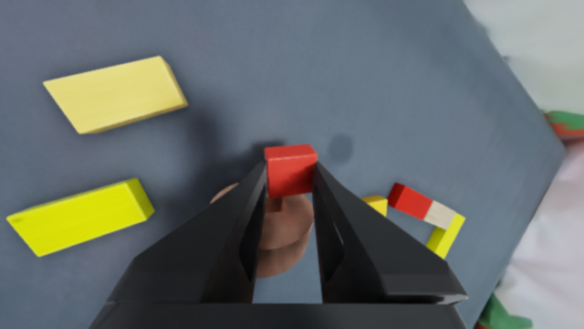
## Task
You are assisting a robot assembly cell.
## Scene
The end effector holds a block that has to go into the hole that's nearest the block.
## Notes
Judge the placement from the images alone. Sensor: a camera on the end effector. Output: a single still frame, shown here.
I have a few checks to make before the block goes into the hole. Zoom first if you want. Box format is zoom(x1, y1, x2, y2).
zoom(180, 120, 360, 300)
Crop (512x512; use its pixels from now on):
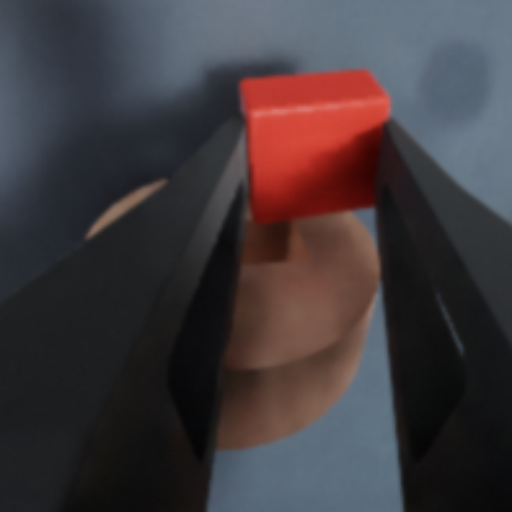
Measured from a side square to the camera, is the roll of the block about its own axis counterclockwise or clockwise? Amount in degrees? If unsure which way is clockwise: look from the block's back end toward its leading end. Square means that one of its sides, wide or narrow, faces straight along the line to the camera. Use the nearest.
15° counterclockwise
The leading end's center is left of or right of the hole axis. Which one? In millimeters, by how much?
16.4 mm right
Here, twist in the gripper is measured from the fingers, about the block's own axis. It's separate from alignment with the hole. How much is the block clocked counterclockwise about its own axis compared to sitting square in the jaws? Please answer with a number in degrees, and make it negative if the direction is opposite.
+14
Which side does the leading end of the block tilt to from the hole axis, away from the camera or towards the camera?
away
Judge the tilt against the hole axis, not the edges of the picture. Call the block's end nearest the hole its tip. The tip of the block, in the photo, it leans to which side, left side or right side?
right
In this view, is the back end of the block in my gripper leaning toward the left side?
Yes
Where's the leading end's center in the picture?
(310, 197)
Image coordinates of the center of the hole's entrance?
(238, 241)
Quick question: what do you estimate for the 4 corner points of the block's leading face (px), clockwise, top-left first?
(245, 186), (358, 171), (378, 208), (253, 227)
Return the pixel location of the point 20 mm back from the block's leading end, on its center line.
(312, 127)
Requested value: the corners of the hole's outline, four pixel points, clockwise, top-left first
(169, 225), (292, 216), (309, 259), (172, 272)
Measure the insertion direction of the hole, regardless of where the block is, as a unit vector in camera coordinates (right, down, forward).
[-0.14, 0.90, 0.41]
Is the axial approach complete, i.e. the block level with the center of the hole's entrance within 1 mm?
no
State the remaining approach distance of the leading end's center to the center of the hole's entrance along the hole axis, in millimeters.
14.1 mm
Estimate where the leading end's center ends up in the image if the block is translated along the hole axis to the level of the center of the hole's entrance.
(303, 243)
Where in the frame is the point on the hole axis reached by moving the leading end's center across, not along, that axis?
(242, 194)
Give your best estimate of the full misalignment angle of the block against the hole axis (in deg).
9
